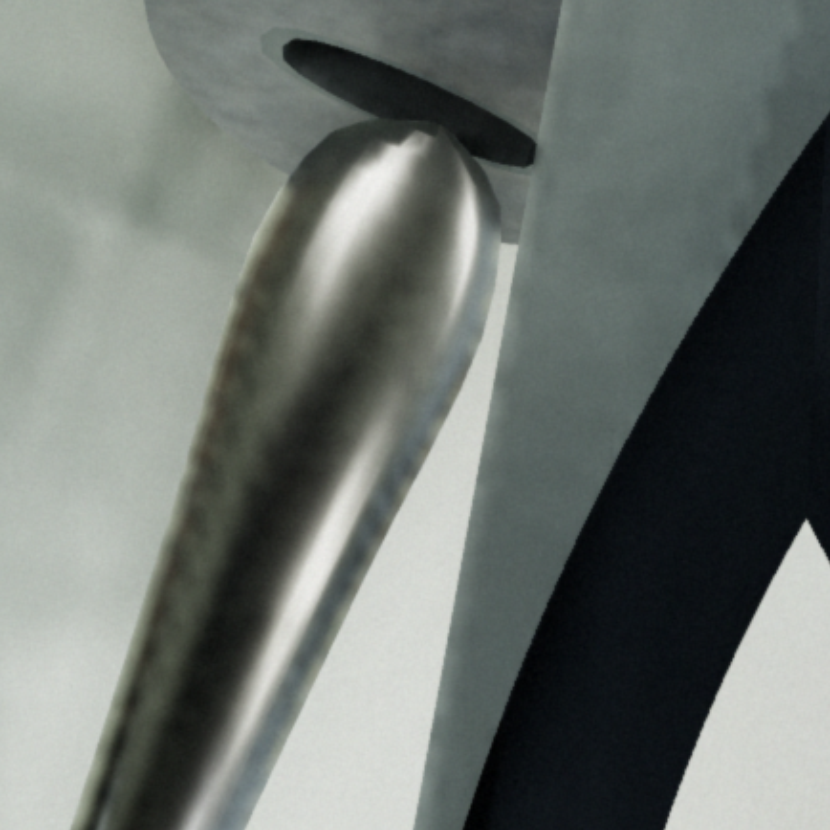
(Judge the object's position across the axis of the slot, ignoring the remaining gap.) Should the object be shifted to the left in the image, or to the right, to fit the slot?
It should be shifted to the left.

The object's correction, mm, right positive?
-1.7 mm

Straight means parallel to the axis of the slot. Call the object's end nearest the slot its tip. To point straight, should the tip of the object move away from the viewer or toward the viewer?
away
